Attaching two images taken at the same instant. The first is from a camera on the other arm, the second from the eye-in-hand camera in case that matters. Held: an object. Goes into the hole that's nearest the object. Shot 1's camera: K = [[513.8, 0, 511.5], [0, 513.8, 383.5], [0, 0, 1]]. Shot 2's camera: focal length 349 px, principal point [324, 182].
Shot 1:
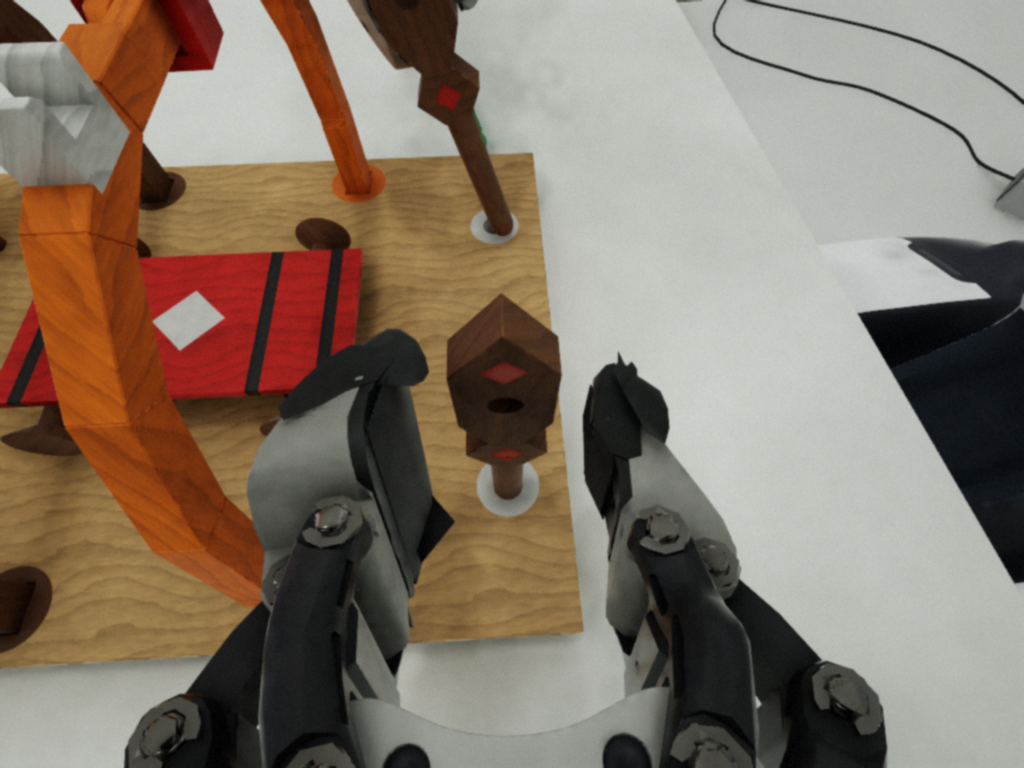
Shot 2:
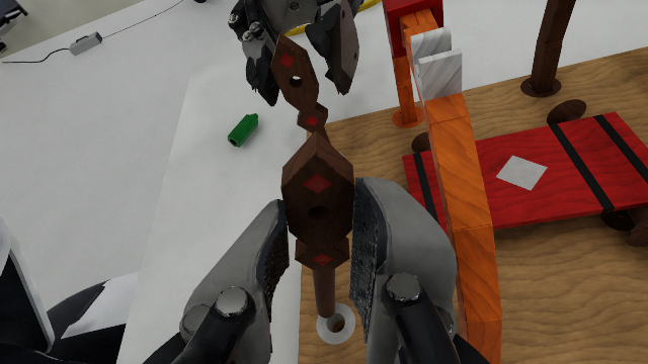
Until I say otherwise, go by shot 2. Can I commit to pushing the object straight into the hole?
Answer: Not yet. Tilt the object's top 15.2 degrees left, pivoting on its lower end. Move the object 4.8 mm right and 6.2 mm down in the image. Then guide it straight in.
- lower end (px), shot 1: [504, 229]
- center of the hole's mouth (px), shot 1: [494, 225]
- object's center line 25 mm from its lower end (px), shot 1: [489, 190]
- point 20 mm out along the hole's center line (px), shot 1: [493, 194]
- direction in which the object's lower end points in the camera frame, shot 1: [0.26, 0.43, 0.86]
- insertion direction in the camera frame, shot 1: [0.00, 0.45, 0.89]
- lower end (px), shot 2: [326, 311]
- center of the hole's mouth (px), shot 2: [335, 322]
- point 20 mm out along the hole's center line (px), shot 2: [326, 310]
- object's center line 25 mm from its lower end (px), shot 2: [325, 294]
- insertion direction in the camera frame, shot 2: [0.29, 0.62, 0.73]
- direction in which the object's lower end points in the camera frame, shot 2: [0.03, 0.65, 0.76]
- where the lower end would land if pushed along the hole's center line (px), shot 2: [327, 313]
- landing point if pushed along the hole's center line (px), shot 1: [504, 234]
